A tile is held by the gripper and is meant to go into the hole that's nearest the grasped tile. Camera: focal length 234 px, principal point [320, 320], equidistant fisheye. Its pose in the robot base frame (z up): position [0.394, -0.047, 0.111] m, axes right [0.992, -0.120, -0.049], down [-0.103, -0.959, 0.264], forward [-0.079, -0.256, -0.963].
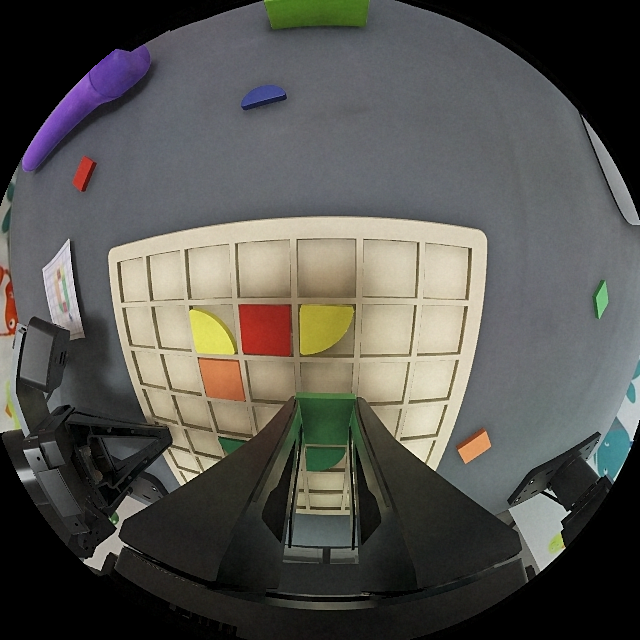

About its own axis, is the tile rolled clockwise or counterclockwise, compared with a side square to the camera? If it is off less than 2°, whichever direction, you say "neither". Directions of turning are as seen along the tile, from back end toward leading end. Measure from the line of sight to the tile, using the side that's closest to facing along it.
neither
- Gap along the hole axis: 0.0230 m
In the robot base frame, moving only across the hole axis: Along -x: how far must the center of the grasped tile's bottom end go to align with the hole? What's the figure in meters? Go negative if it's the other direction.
-0.0004
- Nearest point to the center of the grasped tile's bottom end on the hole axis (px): [325, 412]
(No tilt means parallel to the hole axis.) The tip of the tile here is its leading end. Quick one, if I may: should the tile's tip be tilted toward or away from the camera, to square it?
Toward
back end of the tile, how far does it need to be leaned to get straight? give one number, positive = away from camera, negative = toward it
+4°
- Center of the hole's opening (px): [326, 385]
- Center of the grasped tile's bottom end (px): [324, 416]
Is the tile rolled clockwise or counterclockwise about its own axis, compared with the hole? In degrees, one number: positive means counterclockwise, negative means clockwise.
-1
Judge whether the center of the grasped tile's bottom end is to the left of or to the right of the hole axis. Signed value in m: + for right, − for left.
-0.0001
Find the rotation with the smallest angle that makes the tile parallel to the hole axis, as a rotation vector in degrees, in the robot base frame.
[4, -1, 0]
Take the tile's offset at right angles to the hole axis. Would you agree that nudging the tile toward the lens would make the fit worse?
No
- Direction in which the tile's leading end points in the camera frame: [0.04, -0.20, 0.98]
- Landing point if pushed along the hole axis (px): [326, 389]
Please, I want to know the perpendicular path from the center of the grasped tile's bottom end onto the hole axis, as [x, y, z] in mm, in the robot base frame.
[0.4, 2.4, 0.0]
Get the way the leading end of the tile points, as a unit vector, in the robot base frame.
[-0.02, -0.06, -1.00]
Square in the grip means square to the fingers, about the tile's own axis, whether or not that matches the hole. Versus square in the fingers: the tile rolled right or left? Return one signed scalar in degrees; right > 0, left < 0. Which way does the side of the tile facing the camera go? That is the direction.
1
